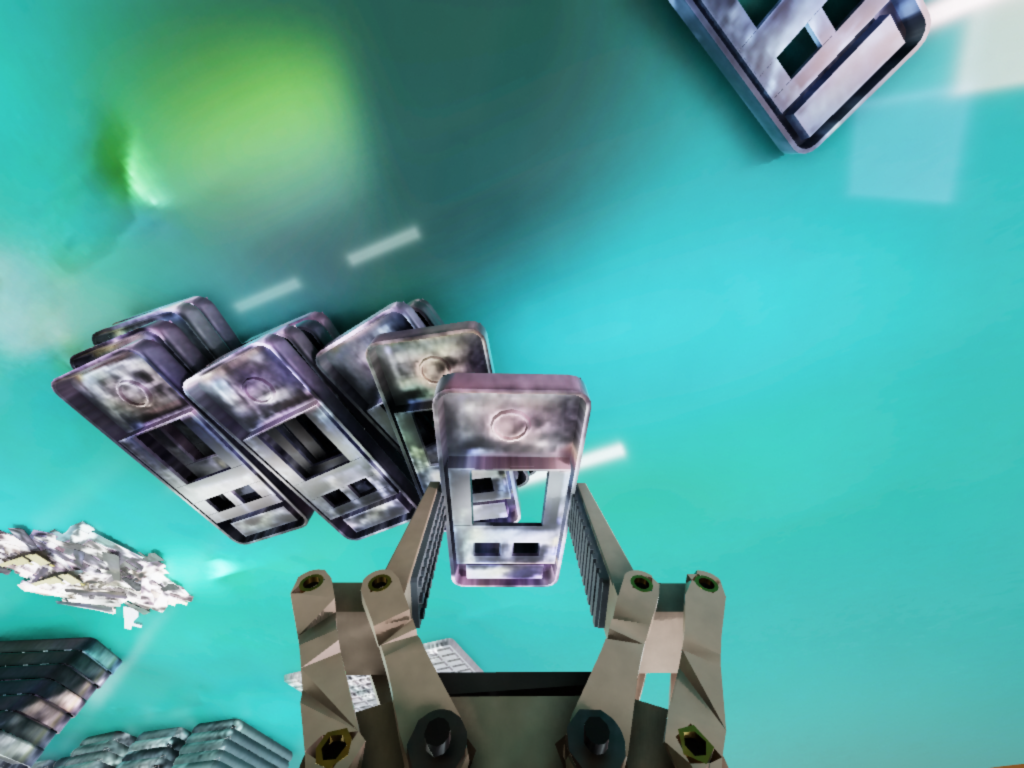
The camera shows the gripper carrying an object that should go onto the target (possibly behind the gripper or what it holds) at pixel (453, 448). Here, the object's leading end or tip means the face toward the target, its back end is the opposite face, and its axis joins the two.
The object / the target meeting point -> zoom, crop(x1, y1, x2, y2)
crop(270, 210, 640, 580)
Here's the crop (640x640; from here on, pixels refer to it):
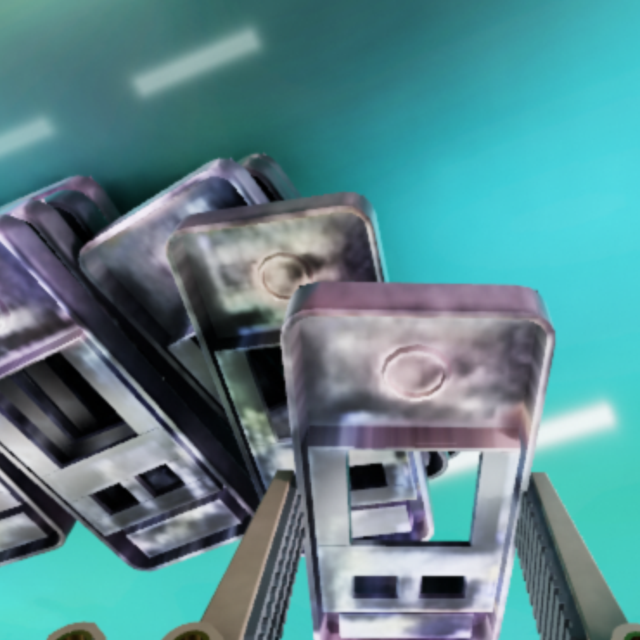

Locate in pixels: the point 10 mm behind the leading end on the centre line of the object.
(411, 513)

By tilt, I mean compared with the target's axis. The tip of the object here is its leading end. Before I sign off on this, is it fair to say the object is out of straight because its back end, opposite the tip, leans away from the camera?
Yes

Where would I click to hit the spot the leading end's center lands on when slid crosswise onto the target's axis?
(304, 482)

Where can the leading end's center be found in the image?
(411, 482)

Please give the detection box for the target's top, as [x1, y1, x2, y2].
[153, 200, 438, 561]

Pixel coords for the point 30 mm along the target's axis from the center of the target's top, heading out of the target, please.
(303, 486)

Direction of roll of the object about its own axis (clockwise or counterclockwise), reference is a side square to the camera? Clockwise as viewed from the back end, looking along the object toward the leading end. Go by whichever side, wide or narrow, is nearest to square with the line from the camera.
clockwise

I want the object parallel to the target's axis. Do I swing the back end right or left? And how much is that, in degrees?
left, 0.9°

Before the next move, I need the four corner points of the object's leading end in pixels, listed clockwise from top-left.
(287, 276), (549, 281), (491, 615), (320, 614)

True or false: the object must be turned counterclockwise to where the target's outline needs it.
True

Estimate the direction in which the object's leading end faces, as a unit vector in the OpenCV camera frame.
[-0.02, -0.57, 0.82]

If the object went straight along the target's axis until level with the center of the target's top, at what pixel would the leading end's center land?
(411, 412)

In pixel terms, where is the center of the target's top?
(318, 412)
